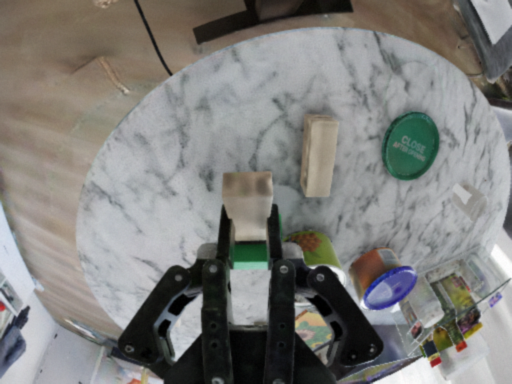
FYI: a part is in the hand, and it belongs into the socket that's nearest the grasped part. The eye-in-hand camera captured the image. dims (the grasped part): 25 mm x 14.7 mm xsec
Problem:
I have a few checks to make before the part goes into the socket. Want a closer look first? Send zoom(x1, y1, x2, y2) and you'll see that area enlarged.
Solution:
zoom(200, 170, 300, 270)
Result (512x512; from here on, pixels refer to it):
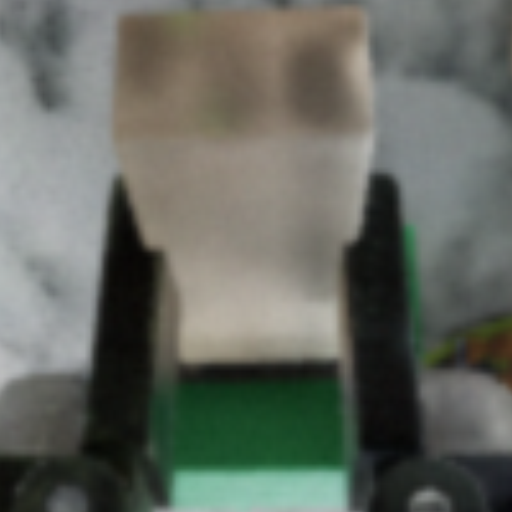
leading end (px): [259, 317]
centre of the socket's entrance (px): [274, 317]
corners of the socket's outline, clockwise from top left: [186, 266], [359, 263], [364, 368], [186, 372]
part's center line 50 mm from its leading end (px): [249, 182]
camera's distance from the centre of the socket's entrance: 18.0 cm
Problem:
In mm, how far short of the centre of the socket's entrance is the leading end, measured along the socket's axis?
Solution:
Can't tell exactly at this size: about 0 to 12 mm. A closer look would settle it.
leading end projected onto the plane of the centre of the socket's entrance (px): [259, 319]
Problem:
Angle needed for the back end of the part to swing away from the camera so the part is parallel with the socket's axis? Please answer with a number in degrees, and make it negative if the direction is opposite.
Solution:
-3
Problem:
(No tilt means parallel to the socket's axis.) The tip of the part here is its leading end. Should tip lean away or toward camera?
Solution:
away
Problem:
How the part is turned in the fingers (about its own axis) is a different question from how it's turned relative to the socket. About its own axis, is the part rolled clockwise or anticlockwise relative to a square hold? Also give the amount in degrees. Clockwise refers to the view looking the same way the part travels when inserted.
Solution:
anticlockwise, 1 degree
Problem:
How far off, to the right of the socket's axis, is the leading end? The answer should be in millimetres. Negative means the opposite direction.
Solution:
-2.3
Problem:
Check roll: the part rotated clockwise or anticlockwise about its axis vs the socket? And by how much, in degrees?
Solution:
anticlockwise, 1 degree
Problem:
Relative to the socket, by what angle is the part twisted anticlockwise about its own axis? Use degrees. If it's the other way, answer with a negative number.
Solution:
1
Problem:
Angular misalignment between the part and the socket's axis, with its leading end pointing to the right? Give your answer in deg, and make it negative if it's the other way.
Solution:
0
